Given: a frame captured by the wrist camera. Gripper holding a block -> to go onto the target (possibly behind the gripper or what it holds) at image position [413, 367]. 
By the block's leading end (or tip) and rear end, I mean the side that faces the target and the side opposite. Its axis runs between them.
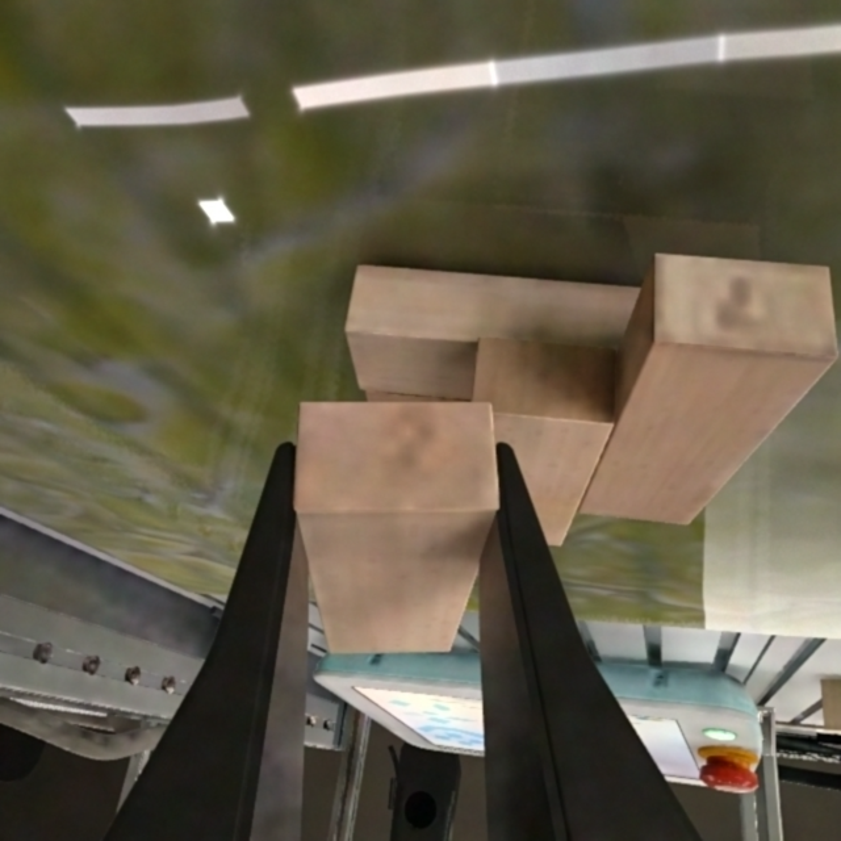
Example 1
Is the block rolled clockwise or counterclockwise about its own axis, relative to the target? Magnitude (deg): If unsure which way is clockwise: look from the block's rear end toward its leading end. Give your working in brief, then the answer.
Across its leading end, its midline runs from (318, 513) to (463, 512)
Matched to the target, that would run from (319, 515) to (464, 510)
So it's rolled about 4° clockwise
So: clockwise, 4°
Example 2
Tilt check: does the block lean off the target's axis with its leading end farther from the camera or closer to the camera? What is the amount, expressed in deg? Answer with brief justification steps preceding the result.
If it were straight, the block would be seen about 73° from end-on
It's seen about 68° from end-on
Its rear end leans 73 - 68 = 5° closer to the camera, so its leading end points farther from the camera
So: farther, 5°
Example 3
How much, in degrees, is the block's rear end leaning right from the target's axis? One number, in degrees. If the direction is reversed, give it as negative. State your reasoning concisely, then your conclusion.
Leading end at (391, 513)
10 mm back along its center line: (392, 571)
If it were straight, that would be at (382, 572)
The difference has a component of 9.2 px right
At about 6.23 px/mm, that's 9.2 / 6.23 = 1.5 mm
Its rear end leans asin(1.5 / 10) = 9° that way, so its leading end points left
So: 9
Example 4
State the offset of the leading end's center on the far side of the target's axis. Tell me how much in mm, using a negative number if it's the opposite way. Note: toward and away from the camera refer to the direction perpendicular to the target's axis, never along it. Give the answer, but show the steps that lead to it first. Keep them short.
Leading end at (391, 513), target at (413, 367)
Gap along the axis ≈ 32.8 mm
Pushed straight on, it lands at (417, 342)
Its miss has a component of 25.3 px closer to the camera
Scale that way ≈ 2.55 px/mm
Offset = 25.3 / 2.55 = 9.9 mm
So: -9.9
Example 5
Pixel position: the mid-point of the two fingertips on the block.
(399, 468)
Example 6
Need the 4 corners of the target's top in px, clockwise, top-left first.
(342, 328), (480, 341), (476, 402), (357, 390)
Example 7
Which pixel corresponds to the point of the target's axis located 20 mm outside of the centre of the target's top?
(399, 463)
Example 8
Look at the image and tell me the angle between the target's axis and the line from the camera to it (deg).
62°
